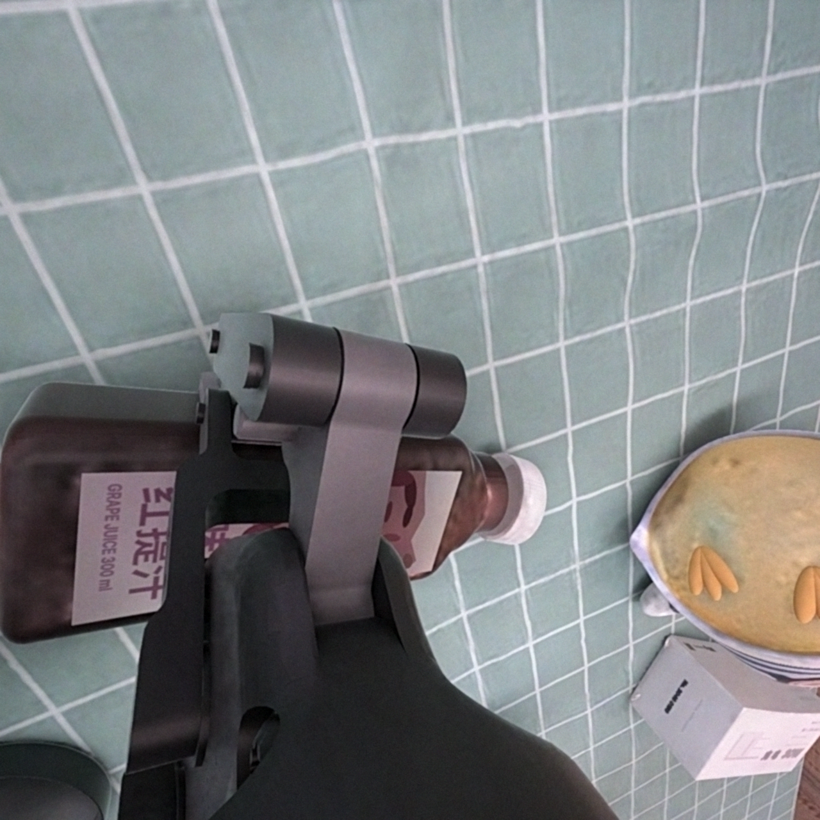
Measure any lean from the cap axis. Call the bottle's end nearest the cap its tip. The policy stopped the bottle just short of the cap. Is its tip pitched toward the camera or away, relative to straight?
Its tip is pitched away from the camera.

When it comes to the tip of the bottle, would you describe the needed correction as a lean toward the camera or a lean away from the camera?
Toward

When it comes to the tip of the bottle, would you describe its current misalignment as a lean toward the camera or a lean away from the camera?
Away

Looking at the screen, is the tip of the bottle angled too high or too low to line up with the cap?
Too high
